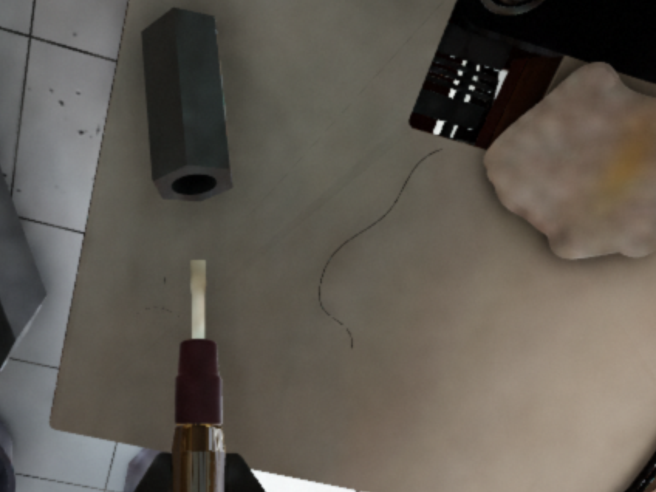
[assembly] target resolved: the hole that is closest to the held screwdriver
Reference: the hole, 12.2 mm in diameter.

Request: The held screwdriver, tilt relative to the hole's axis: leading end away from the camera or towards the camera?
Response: Away
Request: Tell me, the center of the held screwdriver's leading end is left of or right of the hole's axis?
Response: Left
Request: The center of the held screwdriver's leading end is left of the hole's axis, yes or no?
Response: Yes
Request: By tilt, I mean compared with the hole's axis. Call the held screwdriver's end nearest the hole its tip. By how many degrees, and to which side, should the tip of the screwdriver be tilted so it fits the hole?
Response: 5° to the left
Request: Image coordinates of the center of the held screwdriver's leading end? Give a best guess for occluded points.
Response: [198, 260]
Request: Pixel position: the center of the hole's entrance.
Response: [194, 184]
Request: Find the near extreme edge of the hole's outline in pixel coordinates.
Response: [193, 174]
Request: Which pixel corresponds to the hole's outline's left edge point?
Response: [171, 187]
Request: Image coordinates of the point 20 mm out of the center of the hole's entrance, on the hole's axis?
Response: [200, 257]
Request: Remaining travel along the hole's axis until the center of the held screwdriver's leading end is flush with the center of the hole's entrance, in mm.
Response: 21.0 mm
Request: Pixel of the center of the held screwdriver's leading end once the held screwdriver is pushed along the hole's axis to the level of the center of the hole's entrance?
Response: [191, 184]
